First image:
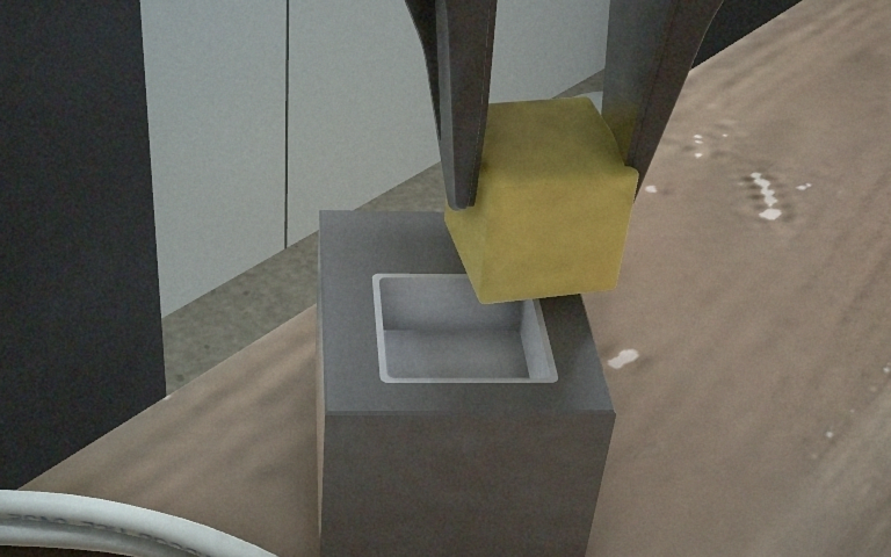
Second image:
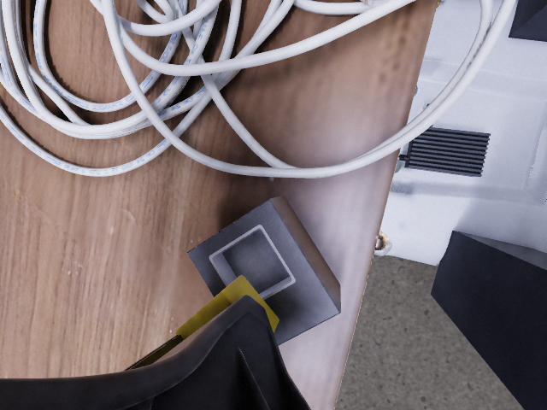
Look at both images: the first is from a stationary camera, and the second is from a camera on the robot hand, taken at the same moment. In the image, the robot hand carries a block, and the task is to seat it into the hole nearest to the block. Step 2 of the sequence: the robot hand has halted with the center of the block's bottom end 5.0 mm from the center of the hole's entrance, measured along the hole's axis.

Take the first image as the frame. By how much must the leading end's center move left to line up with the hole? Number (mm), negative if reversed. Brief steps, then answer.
Leading end at [527, 255], hole at [461, 325]
Gap along the axis ≈ 5.0 mm
Pushed straight in, it lands at [524, 277]
Its miss has a component of 56.0 px right
Scale that way ≈ 5.7 px/mm
Offset = 56.0 / 5.7 = 9.8 mm
Answer: 9.8
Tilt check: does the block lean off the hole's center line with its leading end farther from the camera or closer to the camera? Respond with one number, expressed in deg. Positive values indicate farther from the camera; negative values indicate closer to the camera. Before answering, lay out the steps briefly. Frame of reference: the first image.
If it were straight, the block would be seen about 55° from end-on
It's seen about 53° from end-on
Its back end leans 55 - 53 = 2° closer to the camera, so its leading end points farther from the camera
Answer: 2
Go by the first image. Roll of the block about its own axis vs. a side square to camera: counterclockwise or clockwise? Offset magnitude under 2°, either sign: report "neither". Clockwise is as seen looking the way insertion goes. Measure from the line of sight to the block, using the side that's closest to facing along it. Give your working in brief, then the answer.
Across its leading end, its midline runs from [460, 262] to [593, 248]
Square to the camera, that would run from [458, 245] to [597, 265]
So it's rolled about 22° counterclockwise
Answer: Counterclockwise
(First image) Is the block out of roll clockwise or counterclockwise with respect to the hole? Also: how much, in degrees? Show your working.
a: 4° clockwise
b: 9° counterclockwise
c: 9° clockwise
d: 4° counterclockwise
Across its leading end, its midline runs from [460, 262] to [593, 248]
Matched to the hole, that would run from [458, 255] to [596, 255]
So it's rolled about 9° counterclockwise
Answer: b
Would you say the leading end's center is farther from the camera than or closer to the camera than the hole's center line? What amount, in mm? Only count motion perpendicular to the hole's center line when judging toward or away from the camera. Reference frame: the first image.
Farther, 16.0 mm
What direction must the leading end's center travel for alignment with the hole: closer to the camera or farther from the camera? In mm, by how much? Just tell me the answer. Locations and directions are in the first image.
Closer, 16.0 mm
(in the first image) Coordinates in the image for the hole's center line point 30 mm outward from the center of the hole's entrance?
[478, 177]
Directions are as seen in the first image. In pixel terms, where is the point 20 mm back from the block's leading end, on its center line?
[541, 161]
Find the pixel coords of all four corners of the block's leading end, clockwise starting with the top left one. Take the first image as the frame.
[442, 220], [571, 208], [617, 292], [479, 307]
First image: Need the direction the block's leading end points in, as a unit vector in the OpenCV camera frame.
[-0.07, 0.78, 0.62]
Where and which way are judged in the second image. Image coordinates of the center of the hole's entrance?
[251, 268]
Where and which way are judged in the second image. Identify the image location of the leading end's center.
[240, 313]
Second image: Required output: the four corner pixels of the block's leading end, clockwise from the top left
[202, 308], [242, 273], [280, 319], [238, 353]
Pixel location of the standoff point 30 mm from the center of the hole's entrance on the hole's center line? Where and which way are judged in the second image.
[227, 292]
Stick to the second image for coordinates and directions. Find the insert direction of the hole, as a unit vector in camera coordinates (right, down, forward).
[0.20, -0.07, 0.98]
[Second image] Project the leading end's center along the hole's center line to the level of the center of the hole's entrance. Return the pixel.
[243, 309]
